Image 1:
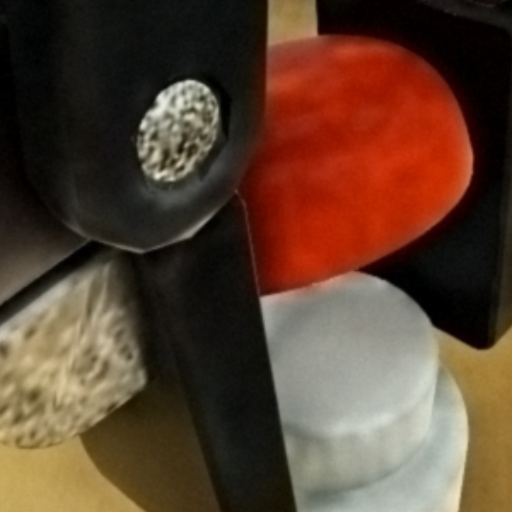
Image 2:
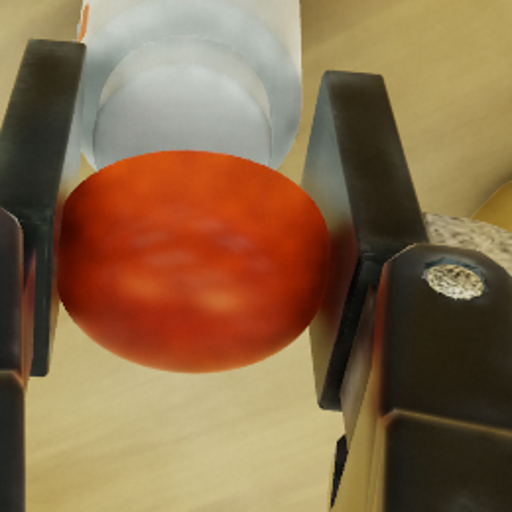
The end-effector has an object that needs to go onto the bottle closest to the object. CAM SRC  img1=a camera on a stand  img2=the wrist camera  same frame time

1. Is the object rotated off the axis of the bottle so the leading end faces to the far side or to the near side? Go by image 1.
near side
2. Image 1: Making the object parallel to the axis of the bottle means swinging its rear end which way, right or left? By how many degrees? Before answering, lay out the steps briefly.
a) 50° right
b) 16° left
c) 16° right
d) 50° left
Leading end at (296, 200)
10 mm back along its center line: (262, 89)
If it were straight, that would be at (295, 97)
The difference has a component of 34.7 px left
At about 13.09 px/mm, that's 34.7 / 13.09 = 2.7 mm
Its rear end leans asin(2.7 / 10) = 16° that way, so its leading end points right
Answer: c
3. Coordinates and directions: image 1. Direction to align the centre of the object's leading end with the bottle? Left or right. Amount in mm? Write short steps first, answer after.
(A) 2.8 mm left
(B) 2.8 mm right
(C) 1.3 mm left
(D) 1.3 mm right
Leading end at (296, 200), bottle at (327, 341)
Gap along the axis ≈ 17.2 mm
Pushed straight on, it lands at (298, 341)
Its miss has a component of 28.9 px left
Scale that way ≈ 10.35 px/mm
Offset = 28.9 / 10.35 = 2.8 mm
Answer: B
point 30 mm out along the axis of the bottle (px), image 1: (333, 66)
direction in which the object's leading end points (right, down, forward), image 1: [0.20, 0.77, 0.61]
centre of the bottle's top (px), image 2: (181, 150)
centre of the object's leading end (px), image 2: (191, 240)
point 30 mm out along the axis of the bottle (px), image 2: (171, 287)
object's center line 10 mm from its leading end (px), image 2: (186, 315)
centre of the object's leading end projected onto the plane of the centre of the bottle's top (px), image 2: (194, 166)
